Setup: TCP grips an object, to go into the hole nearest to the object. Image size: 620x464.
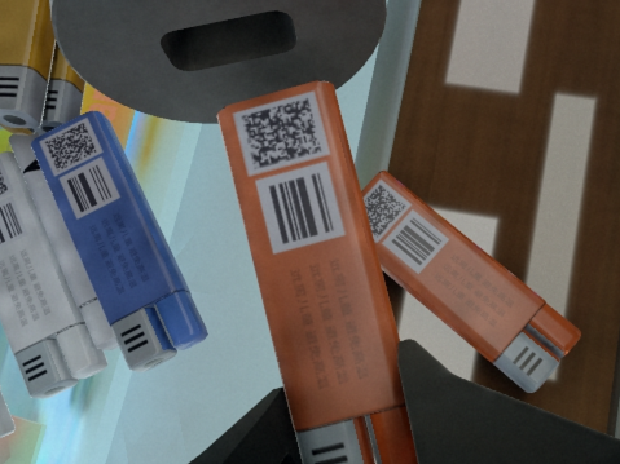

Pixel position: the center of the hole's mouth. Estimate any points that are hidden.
(230, 42)
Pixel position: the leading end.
(277, 103)
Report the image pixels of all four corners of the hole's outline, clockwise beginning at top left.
(153, 34), (289, 7), (300, 49), (178, 74)
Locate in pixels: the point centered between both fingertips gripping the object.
(350, 388)
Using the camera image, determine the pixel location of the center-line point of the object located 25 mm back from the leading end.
(305, 217)
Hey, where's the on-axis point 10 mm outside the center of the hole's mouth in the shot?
(238, 87)
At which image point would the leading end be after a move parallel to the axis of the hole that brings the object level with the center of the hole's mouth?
(269, 61)
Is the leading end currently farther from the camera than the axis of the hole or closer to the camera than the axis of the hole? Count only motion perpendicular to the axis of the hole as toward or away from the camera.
Farther
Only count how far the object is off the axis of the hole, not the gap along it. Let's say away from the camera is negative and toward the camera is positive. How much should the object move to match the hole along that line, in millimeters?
+7.6 mm
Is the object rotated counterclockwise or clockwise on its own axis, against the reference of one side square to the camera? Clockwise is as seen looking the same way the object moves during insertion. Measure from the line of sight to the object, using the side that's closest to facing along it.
Counterclockwise
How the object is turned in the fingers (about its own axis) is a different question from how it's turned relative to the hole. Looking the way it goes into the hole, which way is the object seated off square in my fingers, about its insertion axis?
Clockwise
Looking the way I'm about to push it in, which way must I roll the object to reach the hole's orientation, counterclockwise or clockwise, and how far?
Clockwise, 2°.
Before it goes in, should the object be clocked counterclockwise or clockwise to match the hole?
clockwise
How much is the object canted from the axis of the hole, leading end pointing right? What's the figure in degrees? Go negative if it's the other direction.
-4
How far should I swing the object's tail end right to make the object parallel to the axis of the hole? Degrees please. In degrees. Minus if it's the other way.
-4
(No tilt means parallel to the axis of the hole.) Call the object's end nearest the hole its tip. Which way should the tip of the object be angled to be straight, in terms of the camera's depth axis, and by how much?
Away from the camera, 6°
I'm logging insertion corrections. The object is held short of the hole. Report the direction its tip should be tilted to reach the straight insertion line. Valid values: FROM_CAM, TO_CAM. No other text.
FROM_CAM
